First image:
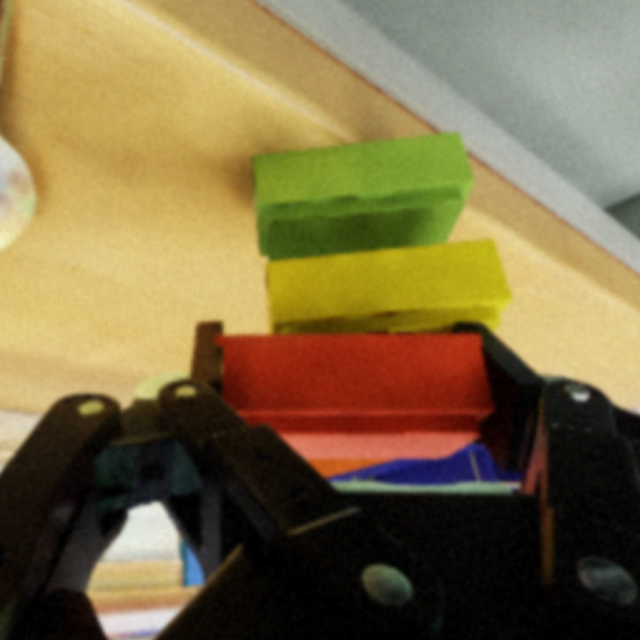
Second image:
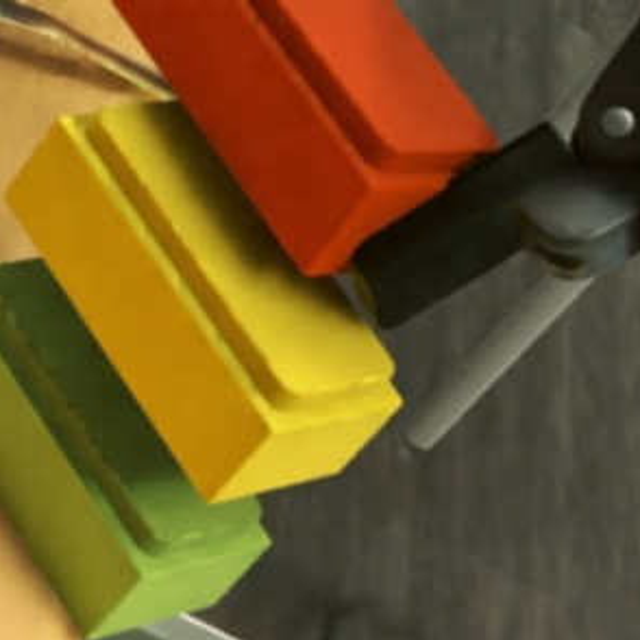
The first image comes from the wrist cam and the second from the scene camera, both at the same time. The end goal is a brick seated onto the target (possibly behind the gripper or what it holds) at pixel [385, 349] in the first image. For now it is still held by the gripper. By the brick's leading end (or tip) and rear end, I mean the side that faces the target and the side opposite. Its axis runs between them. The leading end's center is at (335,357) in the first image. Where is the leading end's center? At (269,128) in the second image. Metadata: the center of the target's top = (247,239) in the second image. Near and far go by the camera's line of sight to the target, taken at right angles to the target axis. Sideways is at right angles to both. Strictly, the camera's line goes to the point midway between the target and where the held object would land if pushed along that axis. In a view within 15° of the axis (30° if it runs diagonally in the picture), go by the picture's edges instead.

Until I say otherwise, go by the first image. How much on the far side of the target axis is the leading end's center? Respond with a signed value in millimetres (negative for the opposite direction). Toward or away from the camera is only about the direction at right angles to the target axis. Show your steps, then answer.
The first image: leading end at (335,357), target at (385,349)
The second image: leading end at (269,128), target at (247,239)
Let g be the gap along the axis, d the offset away from the first image's camera, and s the offset to the right in the first image
s ≈ -13.5 mm
In the first image it looks -0.1 mm out along the axis: 0.94 g + 0.33 d + 0.01 s = -0.1
In the second image it looks 15.8 mm out along the axis: 0.83 g - 0.53 d - 0.15 s = 15.8
Solving: g = 5.9 mm, d = -16.7 mm
Answer: -16.7

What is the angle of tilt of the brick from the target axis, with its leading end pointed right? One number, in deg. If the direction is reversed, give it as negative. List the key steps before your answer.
Leading end at (335,357)
20 mm back along its center line: (343,432)
If it were straight, that would be at (348,432)
The difference has a component of 4.7 px left
At about 4.08 px/mm, that's 4.7 / 4.08 = 1.2 mm
Its rear end leans asin(1.2 / 20) = 3° that way, so its leading end points right
Answer: 3

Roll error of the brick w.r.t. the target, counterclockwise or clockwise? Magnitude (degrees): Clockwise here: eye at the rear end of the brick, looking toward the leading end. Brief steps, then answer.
Across its leading end, its midline runs from (215,357) to (456,356)
Matched to the target, that would run from (215,361) to (460,352)
So it's rolled about 5° clockwise
Answer: clockwise, 5°

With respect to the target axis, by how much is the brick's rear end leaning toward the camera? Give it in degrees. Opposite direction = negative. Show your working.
If it were straight, the brick would be seen about 71° from end-on
It's seen about 70° from end-on
Its rear end leans 71 - 70 = 1° toward the camera, so its leading end points away from the camera
Answer: 1

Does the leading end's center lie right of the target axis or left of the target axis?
left

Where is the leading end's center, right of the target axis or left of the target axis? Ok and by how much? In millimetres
left, 13.5 mm
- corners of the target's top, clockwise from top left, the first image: (283,341), (506,320), (475,355), (282,373)
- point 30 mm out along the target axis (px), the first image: (407,454)
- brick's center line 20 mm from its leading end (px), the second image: (336,35)
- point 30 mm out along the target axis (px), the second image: (355,107)
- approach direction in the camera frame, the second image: [-0.47, 0.56, 0.69]
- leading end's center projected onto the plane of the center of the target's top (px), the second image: (250,153)
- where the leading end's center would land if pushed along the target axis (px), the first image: (332,336)
